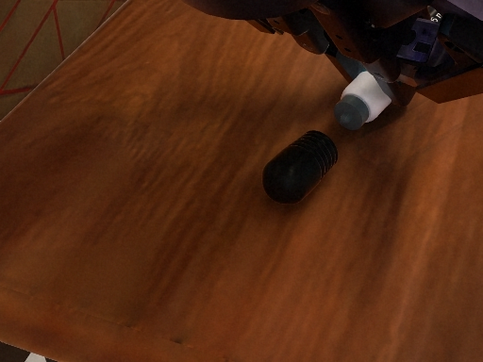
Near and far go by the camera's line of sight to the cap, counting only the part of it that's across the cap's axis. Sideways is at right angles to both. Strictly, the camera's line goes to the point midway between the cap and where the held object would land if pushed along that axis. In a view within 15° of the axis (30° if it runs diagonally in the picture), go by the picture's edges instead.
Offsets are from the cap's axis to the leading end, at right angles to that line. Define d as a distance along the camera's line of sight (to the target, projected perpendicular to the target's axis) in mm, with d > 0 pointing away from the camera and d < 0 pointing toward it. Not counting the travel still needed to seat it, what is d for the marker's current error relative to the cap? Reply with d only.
2
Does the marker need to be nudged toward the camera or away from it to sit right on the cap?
Toward it
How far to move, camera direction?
2 mm toward the camera.
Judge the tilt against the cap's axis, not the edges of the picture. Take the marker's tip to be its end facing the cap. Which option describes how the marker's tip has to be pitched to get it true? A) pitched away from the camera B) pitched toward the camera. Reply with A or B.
B
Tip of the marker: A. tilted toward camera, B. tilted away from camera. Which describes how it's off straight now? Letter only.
B
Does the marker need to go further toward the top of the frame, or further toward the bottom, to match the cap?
Further toward the bottom
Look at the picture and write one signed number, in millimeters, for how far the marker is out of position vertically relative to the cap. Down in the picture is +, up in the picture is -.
-2 mm
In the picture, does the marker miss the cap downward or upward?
It misses upward in the picture.
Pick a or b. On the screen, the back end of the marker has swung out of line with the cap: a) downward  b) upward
b
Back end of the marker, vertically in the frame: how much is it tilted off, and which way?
3°, up
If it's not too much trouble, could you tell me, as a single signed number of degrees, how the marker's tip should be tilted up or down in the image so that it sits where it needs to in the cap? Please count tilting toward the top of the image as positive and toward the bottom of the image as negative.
+3°
